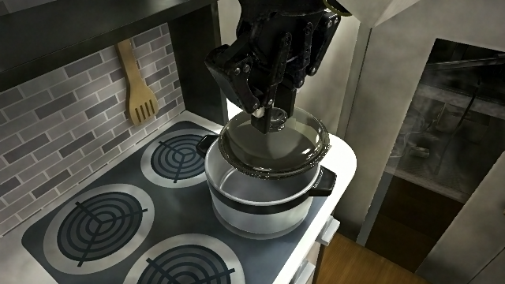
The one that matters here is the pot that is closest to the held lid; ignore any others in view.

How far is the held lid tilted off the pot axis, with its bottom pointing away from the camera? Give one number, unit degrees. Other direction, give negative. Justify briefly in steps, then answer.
If it were straight, the held lid would be seen about 49° from end-on
It's seen about 50° from end-on
Its back end leans 50 - 49 = 1° away from the camera, so its bottom points towards the camera
=> -1

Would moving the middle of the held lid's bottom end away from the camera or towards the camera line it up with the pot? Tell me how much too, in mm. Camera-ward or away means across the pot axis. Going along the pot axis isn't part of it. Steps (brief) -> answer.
Bottom at x=273, y=143, pot at x=262, y=157
Gap along the axis ≈ 7.7 mm
Pushed straight in, it lands at x=273, y=148
Its miss has a component of 9.2 px away from the camera
Scale that way ≈ 0.62 px/mm
Offset = 9.2 / 0.62 = 14.8 mm
=> Towards, 14.8 mm

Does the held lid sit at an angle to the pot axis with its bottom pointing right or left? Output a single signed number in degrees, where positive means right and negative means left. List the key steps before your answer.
Bottom at x=273, y=143
30 mm back along its center line: x=272, y=121
If it were straight, that would be at x=273, y=121
The difference has a component of 1.0 px left
At about 0.97 px/mm, that's 1.0 / 0.97 = 1.0 mm
Its back end leans asin(1.0 / 30) = 2° that way, so its bottom points right
=> 2

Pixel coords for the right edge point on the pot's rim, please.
x=317, y=158

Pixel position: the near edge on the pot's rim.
x=260, y=202

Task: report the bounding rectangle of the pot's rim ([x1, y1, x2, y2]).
[207, 123, 317, 201]

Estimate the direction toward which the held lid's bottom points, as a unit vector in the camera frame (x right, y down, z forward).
[0.06, 0.77, 0.64]
